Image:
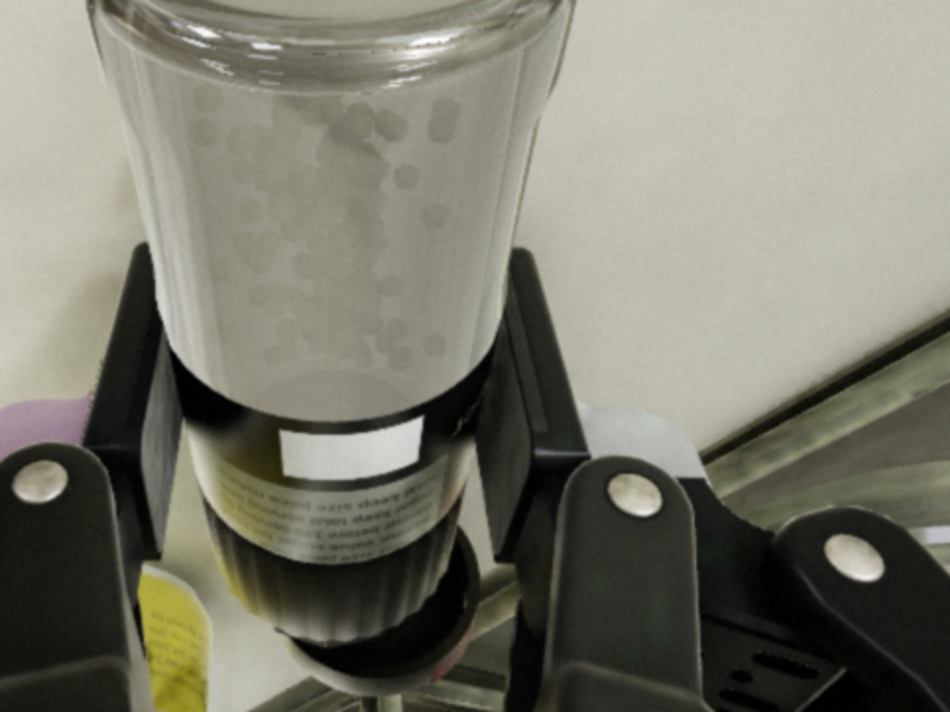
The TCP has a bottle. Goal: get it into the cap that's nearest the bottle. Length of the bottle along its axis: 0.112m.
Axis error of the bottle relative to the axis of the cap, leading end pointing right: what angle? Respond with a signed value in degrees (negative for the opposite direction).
-1
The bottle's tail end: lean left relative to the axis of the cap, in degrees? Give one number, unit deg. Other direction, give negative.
-1
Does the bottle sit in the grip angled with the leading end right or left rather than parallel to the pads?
right
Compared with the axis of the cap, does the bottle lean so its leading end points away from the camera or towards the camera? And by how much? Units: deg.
towards, 1°
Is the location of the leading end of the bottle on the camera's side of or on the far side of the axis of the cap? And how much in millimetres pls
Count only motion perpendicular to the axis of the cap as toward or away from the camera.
camera's side, 0.4 mm
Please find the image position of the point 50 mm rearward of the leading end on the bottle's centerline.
(331,387)
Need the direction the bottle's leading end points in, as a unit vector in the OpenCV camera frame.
[0.01, 0.64, 0.77]
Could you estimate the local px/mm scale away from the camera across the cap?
4.7
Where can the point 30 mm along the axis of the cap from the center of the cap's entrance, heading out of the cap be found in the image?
(376,492)
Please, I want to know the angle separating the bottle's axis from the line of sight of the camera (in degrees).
28°
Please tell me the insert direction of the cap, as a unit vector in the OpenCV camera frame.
[0.03, 0.63, 0.78]
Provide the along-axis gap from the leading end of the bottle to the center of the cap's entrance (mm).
7.8 mm
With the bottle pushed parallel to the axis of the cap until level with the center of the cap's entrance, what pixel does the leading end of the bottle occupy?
(333,575)
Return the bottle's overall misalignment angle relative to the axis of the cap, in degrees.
1°
